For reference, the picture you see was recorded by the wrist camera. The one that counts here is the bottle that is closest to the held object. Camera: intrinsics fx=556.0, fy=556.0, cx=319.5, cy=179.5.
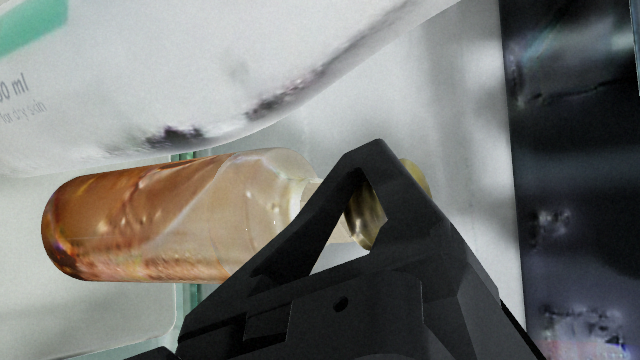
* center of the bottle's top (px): [353, 209]
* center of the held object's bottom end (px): [364, 209]
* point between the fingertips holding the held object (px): [386, 178]
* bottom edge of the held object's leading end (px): [372, 250]
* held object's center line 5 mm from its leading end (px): [378, 206]
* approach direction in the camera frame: [-0.83, 0.09, 0.56]
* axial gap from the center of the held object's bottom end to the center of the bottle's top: 4 mm
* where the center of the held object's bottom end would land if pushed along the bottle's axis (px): [354, 210]
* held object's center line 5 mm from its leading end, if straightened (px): [378, 208]
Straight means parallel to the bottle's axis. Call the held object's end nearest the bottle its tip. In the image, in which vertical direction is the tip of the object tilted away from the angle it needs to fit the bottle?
Down
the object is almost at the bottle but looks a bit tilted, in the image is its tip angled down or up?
its tip is angled down.
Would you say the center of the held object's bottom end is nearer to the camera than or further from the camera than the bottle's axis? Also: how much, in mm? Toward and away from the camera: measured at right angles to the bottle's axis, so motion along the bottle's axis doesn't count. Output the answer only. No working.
further, 1 mm
